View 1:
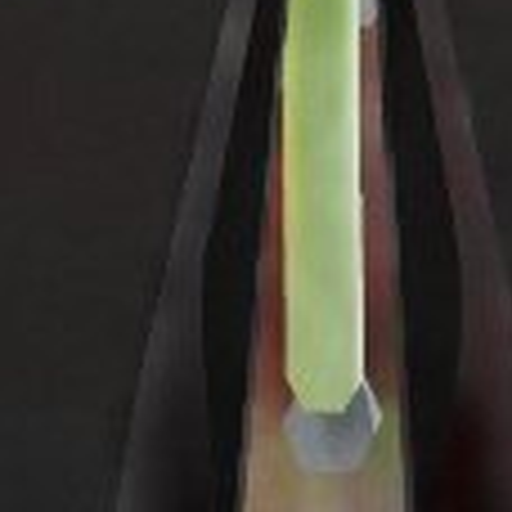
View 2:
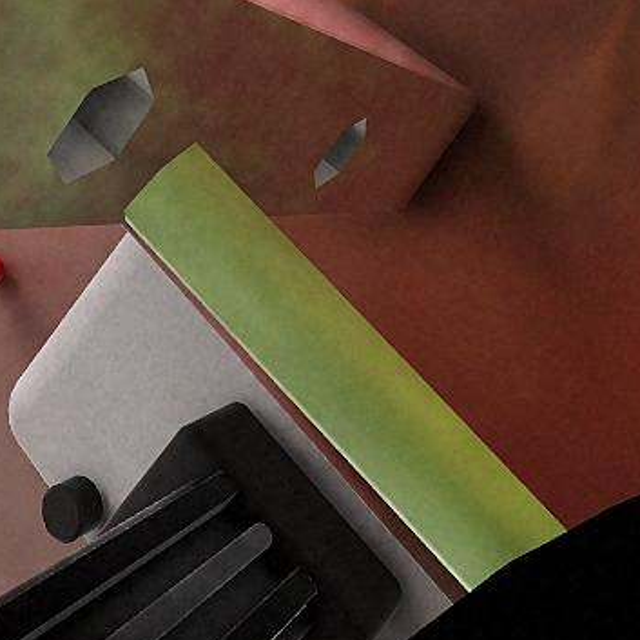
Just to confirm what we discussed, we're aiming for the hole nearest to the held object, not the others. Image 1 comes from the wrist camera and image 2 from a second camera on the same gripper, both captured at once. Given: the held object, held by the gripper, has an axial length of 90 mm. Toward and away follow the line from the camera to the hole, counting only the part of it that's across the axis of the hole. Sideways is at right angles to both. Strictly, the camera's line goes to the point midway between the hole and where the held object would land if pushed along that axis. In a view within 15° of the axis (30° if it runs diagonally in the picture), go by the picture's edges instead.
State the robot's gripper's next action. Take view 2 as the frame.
Swing the held object's tail end 5 deg up in the image and 15 deg closer to the camera, pivoting on its leading end. Then guide it straight in.
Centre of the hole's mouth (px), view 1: (332, 419)
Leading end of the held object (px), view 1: (324, 379)
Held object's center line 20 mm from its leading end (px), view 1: (327, 209)
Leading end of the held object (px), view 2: (159, 180)
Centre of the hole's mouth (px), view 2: (103, 126)
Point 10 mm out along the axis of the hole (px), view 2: (196, 214)
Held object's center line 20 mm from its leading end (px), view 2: (363, 407)
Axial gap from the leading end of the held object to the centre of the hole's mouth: 6.1 mm
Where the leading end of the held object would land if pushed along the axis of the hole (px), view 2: (104, 128)
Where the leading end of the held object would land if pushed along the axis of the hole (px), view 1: (333, 416)
